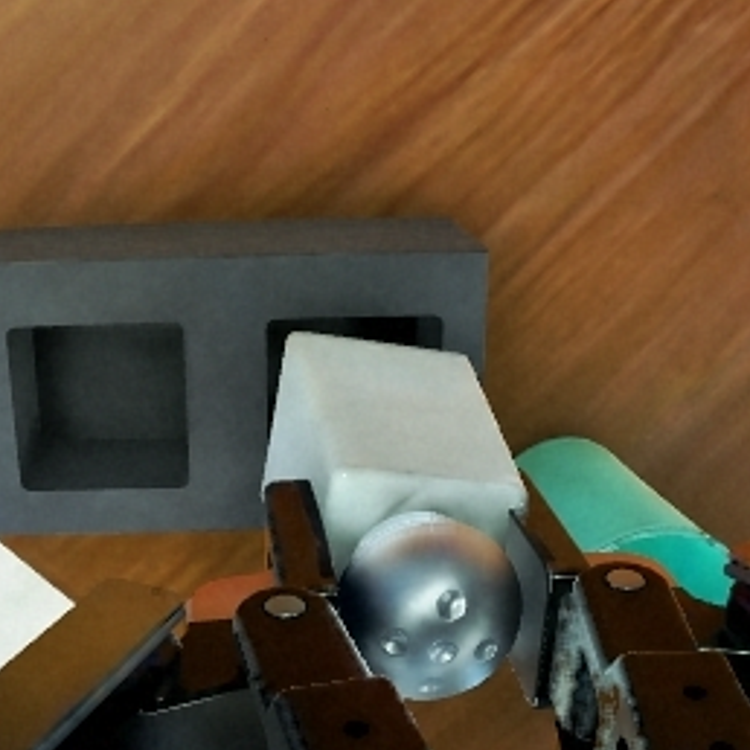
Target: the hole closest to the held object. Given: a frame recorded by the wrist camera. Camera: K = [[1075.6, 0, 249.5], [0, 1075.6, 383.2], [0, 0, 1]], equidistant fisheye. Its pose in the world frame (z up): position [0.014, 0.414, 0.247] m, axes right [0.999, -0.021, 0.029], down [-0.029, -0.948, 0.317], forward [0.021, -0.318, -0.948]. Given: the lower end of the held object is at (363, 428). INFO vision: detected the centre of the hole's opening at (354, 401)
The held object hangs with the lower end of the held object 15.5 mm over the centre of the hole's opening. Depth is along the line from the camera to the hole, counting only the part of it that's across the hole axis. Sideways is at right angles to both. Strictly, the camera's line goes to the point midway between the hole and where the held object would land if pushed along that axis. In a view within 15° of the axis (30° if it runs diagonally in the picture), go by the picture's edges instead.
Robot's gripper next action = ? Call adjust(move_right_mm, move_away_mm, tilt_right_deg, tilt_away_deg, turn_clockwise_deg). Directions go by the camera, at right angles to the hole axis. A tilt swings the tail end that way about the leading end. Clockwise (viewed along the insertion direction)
adjust(0.2, 0.2, 0, 0, -10)
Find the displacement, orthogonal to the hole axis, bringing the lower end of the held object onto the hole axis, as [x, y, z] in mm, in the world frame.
[0.3, -0.2, 0.0]
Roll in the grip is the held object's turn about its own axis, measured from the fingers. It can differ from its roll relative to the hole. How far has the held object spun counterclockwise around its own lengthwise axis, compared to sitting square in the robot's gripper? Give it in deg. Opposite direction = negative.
-10
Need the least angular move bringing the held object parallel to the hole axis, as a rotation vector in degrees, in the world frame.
[0, 0, 0]
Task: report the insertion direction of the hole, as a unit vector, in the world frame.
[0.00, 0.00, -1.00]
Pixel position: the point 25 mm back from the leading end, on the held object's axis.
(382, 480)
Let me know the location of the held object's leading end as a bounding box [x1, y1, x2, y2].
[259, 328, 469, 519]
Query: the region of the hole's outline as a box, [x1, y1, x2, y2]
[265, 314, 443, 485]
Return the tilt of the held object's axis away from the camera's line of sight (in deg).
23
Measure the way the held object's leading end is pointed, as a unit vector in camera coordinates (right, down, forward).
[-0.03, -0.32, 0.95]
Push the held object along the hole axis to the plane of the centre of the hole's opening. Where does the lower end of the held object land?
(353, 401)
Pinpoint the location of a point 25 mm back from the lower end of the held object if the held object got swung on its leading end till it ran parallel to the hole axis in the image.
(382, 480)
